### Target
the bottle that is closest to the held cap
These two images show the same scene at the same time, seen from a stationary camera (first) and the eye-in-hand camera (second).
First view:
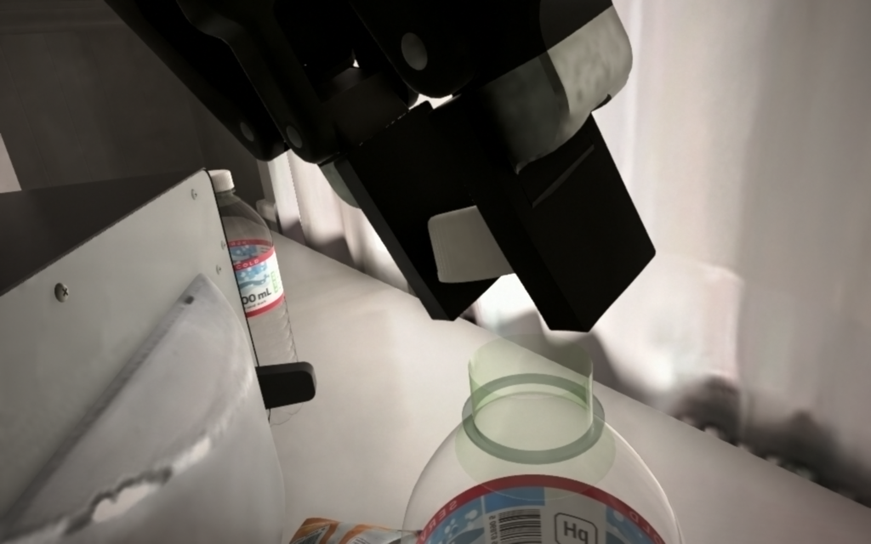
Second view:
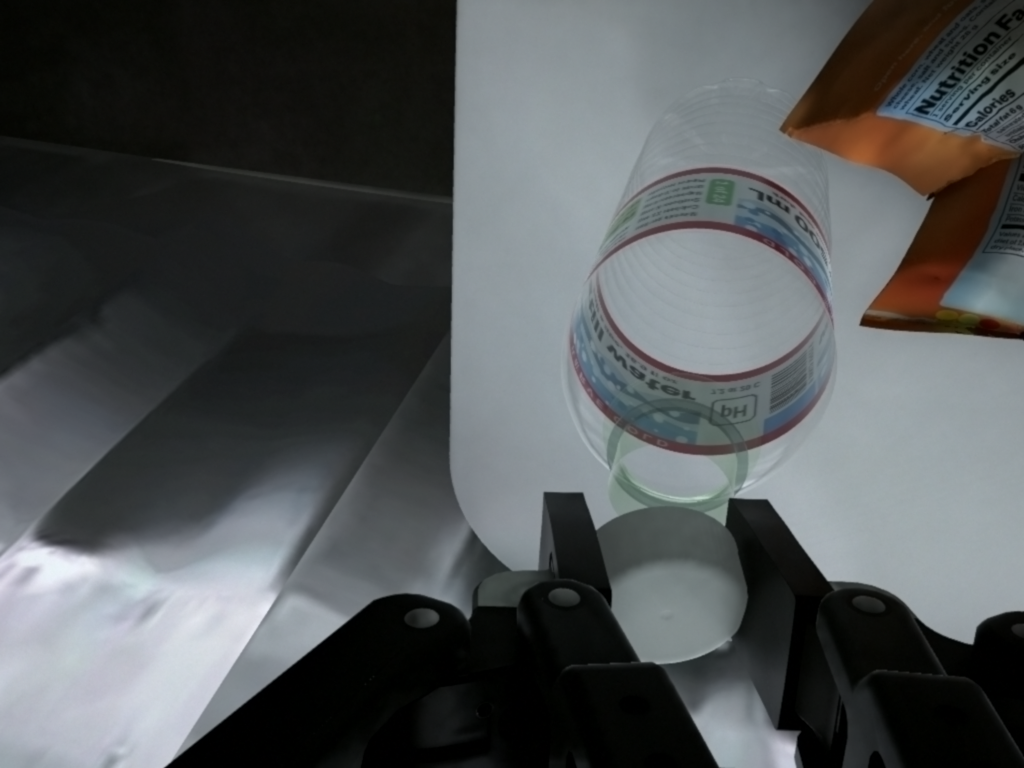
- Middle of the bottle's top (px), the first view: (531, 410)
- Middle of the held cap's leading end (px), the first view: (514, 262)
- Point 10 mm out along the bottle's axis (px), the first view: (529, 367)
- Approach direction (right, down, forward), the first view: [0.10, 0.93, 0.36]
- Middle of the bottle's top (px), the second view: (675, 460)
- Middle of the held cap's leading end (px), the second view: (657, 563)
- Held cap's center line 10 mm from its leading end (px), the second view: (665, 609)
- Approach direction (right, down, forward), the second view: [0.26, -0.53, 0.81]
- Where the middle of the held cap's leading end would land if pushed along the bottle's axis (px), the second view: (679, 451)
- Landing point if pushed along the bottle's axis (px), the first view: (521, 414)
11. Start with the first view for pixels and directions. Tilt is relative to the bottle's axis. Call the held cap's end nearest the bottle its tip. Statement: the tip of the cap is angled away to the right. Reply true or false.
true
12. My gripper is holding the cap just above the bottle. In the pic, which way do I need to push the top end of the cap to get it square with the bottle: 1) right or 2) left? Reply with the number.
1
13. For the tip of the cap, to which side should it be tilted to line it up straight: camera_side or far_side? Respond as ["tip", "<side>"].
["tip", "far_side"]
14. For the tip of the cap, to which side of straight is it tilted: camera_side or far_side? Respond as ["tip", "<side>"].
["tip", "camera_side"]
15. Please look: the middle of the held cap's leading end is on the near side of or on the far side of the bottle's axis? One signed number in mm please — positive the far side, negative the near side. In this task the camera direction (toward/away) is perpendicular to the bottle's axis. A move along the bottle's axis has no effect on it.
-1.5
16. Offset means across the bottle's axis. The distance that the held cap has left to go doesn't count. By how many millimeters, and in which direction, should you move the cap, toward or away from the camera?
1.5 mm away from the camera
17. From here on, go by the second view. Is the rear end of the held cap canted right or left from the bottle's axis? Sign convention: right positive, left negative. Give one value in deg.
16
